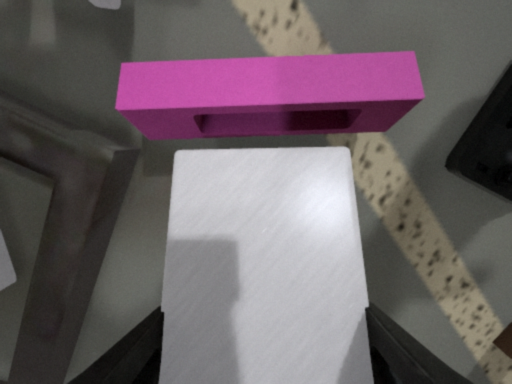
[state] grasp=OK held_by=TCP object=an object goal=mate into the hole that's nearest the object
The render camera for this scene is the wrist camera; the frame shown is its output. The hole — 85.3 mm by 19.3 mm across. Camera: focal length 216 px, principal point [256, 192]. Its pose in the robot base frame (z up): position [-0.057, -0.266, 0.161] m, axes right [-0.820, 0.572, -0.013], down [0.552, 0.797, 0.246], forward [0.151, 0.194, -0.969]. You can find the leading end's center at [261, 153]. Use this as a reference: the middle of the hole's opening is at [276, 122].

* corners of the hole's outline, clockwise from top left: [191, 114], [364, 108], [348, 128], [201, 133]
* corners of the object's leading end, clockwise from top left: [174, 148], [350, 144], [337, 158], [186, 161]
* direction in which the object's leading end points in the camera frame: [-0.01, -0.97, 0.24]
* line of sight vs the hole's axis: 59.4 deg
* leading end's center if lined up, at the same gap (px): [277, 154]
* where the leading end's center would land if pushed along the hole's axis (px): [260, 121]
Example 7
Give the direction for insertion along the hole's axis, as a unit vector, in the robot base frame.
[-0.48, -0.75, -0.46]
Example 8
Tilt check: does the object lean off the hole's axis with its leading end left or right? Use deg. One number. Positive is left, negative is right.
-0.9
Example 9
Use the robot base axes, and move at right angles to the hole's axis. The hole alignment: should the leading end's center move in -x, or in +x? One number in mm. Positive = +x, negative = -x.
-6.7
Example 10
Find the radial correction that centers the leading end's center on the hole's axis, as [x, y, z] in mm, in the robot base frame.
[-6.7, 5.3, -1.6]
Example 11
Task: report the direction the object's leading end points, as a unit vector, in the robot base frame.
[-0.49, -0.73, -0.47]
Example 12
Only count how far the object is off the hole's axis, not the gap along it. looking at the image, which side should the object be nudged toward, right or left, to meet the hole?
right
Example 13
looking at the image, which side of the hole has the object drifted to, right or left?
left
